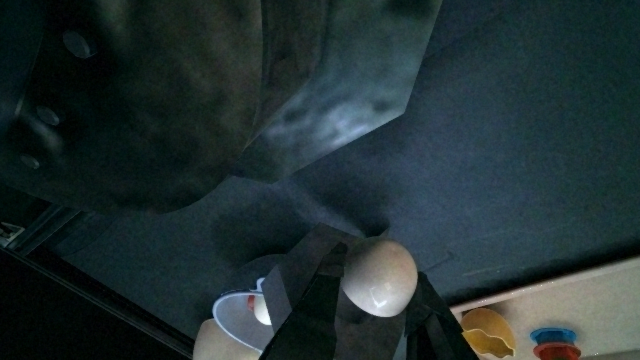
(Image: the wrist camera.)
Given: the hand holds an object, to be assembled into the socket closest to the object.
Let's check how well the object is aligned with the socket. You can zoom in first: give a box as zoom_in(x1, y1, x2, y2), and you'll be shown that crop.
zoom_in(290, 210, 440, 360)
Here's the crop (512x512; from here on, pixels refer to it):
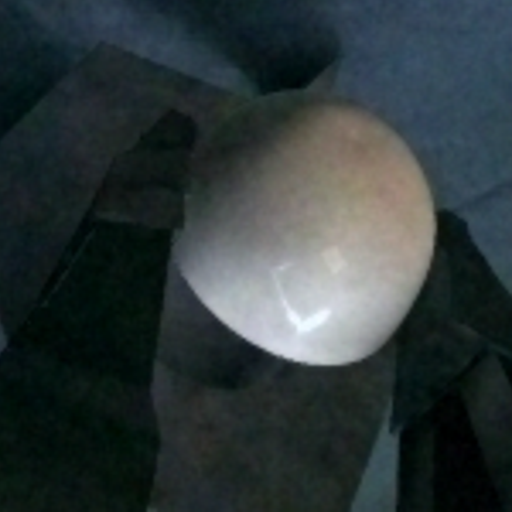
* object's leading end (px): (283, 246)
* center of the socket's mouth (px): (202, 266)
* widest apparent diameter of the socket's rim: 248 px
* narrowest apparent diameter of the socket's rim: 178 px
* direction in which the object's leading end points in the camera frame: [-0.28, 0.76, 0.59]
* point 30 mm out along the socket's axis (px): (306, 188)
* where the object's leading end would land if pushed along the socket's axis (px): (217, 293)
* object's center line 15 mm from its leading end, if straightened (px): (342, 204)
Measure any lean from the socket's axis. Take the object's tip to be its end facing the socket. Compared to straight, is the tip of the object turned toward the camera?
No
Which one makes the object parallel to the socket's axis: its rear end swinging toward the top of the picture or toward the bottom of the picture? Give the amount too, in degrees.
down, 13 deg
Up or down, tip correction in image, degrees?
Up 13°
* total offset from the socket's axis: 4.9 mm
